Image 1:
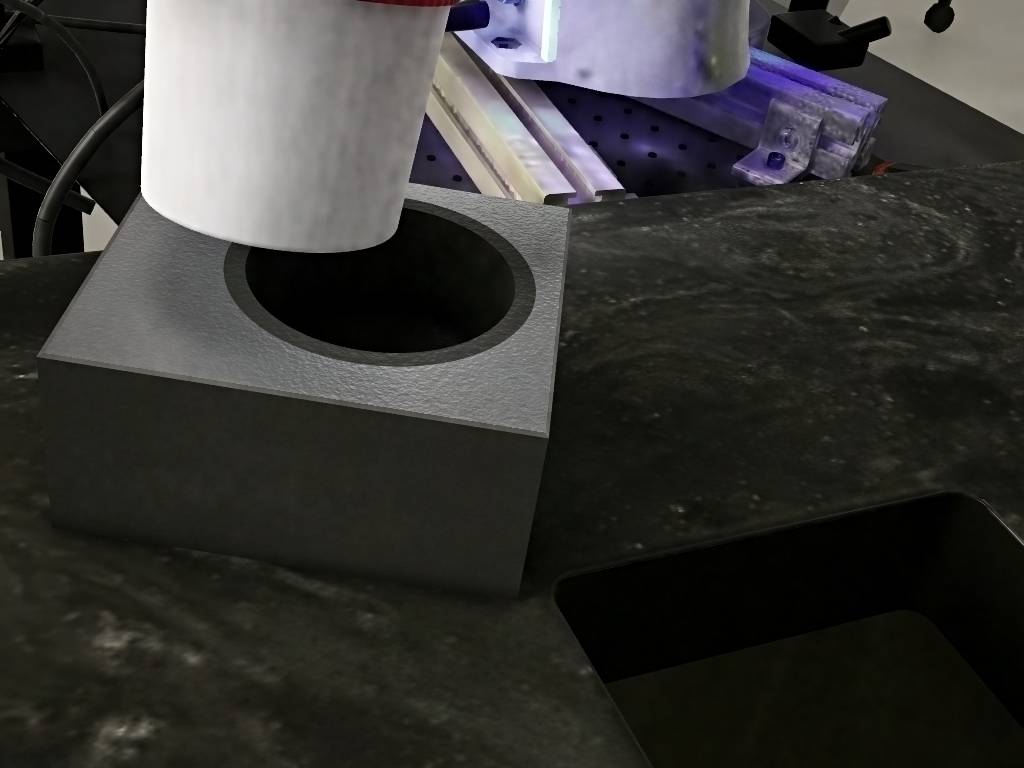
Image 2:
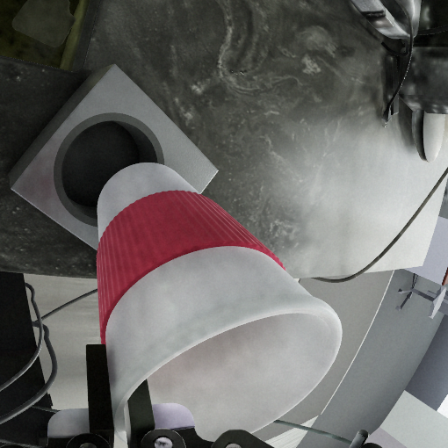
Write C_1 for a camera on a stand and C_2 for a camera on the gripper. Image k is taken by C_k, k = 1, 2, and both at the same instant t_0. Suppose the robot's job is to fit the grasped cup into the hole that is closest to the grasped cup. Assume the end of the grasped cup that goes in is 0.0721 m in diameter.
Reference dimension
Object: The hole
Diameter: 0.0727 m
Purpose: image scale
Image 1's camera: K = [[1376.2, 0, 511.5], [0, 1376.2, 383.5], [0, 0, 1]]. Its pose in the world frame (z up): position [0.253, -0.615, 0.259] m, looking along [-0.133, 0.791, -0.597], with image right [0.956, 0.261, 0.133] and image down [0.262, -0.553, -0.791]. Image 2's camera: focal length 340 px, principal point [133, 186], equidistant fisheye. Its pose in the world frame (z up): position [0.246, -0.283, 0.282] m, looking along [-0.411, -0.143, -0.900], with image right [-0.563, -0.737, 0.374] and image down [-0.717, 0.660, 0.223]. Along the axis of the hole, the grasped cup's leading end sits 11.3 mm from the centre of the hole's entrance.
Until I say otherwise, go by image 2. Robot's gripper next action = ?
Swing the grasped cup's back end 11° right and 8° up in the image, pivoting on its leading end. Move the grasped cup 20.2 mm left and 25.0 mm up in the image. Then push it straight in.
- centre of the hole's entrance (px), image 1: [382, 273]
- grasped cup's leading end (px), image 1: [271, 209]
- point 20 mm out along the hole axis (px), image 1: [388, 209]
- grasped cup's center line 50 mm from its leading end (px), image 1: [296, 22]
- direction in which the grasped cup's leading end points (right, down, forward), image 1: [-0.20, 0.90, 0.39]
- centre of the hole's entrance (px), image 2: [112, 171]
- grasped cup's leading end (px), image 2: [144, 206]
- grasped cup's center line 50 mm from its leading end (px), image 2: [161, 242]
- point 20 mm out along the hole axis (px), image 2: [121, 177]
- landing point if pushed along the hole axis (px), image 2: [138, 202]
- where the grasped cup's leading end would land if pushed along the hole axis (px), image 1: [270, 245]
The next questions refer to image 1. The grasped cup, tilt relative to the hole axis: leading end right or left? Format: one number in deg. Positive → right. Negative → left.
-5
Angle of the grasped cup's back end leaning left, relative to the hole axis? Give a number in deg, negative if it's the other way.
-5
